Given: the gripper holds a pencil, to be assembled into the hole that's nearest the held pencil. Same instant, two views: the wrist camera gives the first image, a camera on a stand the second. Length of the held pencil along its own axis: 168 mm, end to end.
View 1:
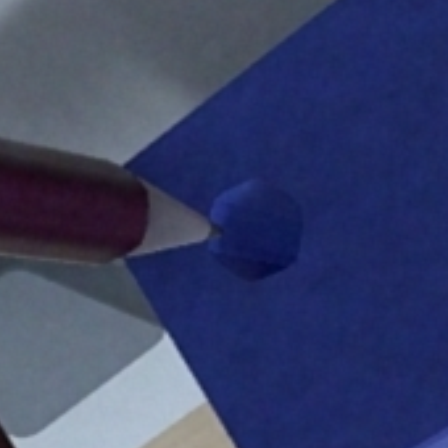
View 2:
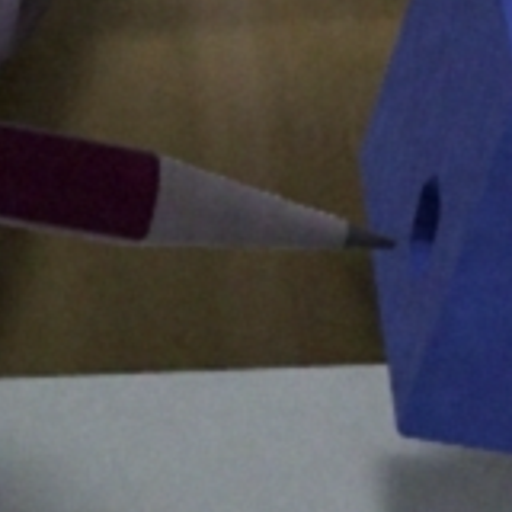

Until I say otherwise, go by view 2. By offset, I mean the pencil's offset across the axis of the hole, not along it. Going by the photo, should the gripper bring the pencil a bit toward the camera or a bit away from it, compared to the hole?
A bit away from the camera, 1 mm.
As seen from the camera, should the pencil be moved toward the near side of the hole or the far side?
far
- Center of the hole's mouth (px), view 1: (254, 229)
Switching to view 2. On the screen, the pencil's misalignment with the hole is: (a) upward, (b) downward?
(b) downward
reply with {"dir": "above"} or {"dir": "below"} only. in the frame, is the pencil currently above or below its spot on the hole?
{"dir": "below"}
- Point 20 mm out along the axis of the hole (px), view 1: (154, 206)
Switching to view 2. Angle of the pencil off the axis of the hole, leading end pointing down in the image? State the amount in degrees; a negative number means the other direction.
0
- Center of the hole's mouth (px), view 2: (424, 226)
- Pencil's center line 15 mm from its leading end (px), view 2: (220, 212)
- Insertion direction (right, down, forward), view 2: [0.93, 0.16, 0.34]
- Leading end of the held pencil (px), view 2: (394, 244)
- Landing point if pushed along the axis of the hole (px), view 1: (231, 234)
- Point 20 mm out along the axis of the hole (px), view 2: (192, 185)
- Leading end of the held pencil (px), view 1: (219, 231)
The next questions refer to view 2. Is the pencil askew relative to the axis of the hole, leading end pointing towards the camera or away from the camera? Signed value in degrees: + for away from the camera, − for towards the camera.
1
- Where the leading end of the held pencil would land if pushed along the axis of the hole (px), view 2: (424, 249)
